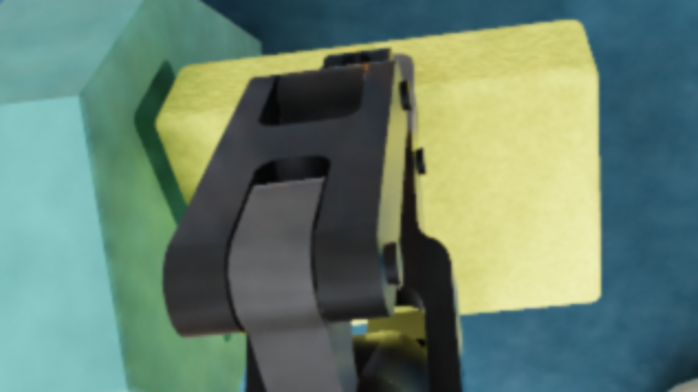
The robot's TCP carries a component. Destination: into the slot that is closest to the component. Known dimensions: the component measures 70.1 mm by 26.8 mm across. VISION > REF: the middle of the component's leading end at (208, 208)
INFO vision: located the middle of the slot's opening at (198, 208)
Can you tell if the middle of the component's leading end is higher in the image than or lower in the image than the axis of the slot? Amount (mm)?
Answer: 0 mm
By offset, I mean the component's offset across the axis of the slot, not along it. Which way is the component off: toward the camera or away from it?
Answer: Away from the camera, 2 mm.
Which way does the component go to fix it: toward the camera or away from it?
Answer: Toward the camera, 2 mm.
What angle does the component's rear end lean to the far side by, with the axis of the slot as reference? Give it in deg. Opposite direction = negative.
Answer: 1
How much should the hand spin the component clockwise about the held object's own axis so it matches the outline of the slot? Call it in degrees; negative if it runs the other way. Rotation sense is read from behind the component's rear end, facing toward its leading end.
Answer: 0
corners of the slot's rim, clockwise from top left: (167, 54), (247, 273), (227, 347), (131, 118)
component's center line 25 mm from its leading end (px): (304, 197)
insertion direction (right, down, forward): [-0.99, 0.10, 0.09]
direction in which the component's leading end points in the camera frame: [-0.99, 0.10, 0.07]
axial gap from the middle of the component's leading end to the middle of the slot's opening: 2 mm
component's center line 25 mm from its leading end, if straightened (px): (303, 197)
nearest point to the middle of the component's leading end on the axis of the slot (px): (205, 207)
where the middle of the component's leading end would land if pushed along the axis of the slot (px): (202, 208)
